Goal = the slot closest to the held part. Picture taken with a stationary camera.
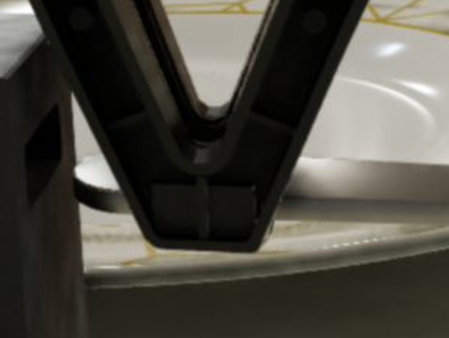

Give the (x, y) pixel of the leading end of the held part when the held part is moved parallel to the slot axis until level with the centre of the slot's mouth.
(49, 178)
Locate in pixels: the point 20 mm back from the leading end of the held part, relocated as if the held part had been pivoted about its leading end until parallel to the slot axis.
(235, 176)
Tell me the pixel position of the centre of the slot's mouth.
(44, 153)
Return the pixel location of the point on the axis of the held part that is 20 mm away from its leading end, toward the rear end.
(235, 184)
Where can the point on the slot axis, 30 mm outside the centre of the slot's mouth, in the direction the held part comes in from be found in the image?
(290, 150)
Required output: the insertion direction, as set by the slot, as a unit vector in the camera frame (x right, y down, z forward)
[-0.98, 0.03, 0.20]
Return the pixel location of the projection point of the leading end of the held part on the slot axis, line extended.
(69, 152)
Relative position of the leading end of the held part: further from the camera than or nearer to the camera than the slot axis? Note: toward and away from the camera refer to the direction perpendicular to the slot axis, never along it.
further
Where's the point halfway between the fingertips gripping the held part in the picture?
(217, 203)
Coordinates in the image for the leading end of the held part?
(74, 178)
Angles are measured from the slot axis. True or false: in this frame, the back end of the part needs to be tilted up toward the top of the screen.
True
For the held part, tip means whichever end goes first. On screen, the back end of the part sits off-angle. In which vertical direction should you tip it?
Up
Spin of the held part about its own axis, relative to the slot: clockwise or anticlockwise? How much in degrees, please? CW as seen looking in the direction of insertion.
3° anticlockwise
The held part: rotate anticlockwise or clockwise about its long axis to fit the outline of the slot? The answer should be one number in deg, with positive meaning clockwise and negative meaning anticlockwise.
3
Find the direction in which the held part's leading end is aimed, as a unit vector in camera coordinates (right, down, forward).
[-0.98, -0.02, 0.19]
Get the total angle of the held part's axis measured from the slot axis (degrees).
3
